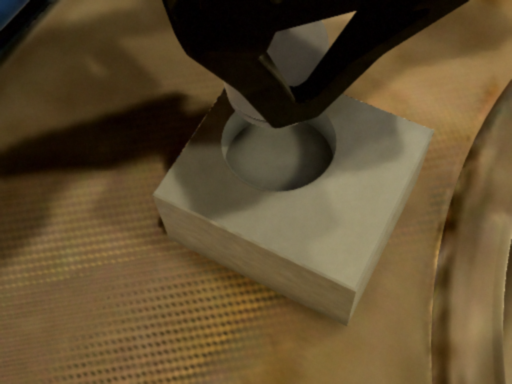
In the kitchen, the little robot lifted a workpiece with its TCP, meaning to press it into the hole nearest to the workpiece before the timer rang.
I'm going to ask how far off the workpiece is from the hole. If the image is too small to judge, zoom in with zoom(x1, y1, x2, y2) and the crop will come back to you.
zoom(170, 0, 450, 280)
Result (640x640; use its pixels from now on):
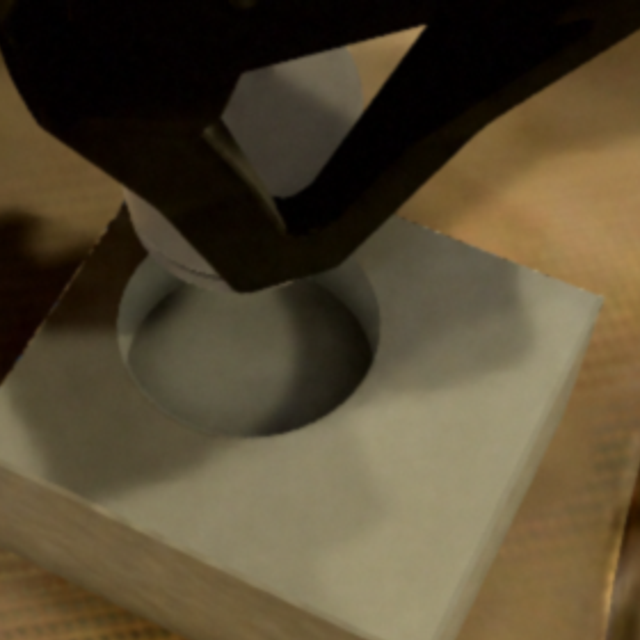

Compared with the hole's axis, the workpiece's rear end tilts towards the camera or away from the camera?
towards

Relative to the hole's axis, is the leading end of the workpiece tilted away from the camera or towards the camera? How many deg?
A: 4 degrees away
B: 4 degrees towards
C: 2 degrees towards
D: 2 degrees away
A

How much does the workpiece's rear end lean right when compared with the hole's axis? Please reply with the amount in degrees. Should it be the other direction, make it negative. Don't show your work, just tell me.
-3

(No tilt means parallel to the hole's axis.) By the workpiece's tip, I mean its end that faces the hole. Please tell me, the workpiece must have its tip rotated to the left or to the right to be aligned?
To the left.

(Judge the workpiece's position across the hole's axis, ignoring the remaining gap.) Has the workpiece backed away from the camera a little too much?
Yes

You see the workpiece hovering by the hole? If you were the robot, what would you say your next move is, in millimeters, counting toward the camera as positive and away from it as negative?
+13.5 mm

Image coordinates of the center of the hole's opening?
[248, 321]

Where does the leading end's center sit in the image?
[243, 192]

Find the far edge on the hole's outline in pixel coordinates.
[245, 214]

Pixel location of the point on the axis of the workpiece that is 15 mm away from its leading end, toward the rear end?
[236, 126]

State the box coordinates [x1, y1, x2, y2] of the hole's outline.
[117, 214, 380, 438]

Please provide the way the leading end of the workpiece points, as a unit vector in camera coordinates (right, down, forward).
[0.09, 0.40, 0.91]

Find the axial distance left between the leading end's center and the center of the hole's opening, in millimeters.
10.6 mm

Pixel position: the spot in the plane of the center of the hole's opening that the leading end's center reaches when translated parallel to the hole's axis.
[245, 239]
